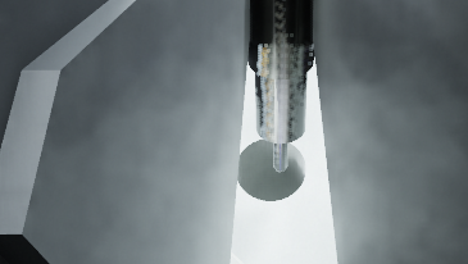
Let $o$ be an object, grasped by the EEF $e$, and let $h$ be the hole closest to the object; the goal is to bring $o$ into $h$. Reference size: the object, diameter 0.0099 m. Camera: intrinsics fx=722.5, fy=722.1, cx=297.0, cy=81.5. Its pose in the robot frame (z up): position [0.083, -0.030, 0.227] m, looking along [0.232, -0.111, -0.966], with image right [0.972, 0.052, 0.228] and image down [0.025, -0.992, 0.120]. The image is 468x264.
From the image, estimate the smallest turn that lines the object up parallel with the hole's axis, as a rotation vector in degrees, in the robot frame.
[19, 1, 5]
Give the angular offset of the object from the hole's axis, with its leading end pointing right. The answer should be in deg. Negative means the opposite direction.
-1
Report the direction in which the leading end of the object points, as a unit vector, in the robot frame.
[0.14, -0.87, -0.47]
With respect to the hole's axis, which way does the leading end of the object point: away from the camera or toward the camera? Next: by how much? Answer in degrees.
Toward, 20°
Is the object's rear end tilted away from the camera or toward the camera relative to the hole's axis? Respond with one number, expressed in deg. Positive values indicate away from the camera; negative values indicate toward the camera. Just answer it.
20
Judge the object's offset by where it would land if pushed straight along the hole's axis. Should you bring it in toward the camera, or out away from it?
Out away from it
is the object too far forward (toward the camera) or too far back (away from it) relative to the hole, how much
too far forward, 3.3 mm
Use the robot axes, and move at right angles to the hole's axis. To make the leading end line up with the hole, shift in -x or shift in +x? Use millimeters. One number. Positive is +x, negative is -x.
-1.4
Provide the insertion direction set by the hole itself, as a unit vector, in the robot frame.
[0.19, -0.65, -0.73]
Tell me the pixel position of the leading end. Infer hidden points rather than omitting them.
[280, 170]
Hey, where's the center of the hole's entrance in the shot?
[270, 168]
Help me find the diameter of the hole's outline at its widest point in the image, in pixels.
71 px
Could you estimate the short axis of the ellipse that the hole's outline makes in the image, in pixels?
63 px
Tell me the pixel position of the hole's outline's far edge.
[270, 138]
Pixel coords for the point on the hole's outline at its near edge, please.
[271, 201]
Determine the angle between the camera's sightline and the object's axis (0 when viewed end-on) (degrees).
47°
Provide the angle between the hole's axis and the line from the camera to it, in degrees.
27°
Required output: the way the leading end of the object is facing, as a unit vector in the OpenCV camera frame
[-0.02, 0.81, 0.59]
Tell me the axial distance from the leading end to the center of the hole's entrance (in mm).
5.9 mm
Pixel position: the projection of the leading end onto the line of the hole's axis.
[270, 152]
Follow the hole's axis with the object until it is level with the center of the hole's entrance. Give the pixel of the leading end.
[280, 185]
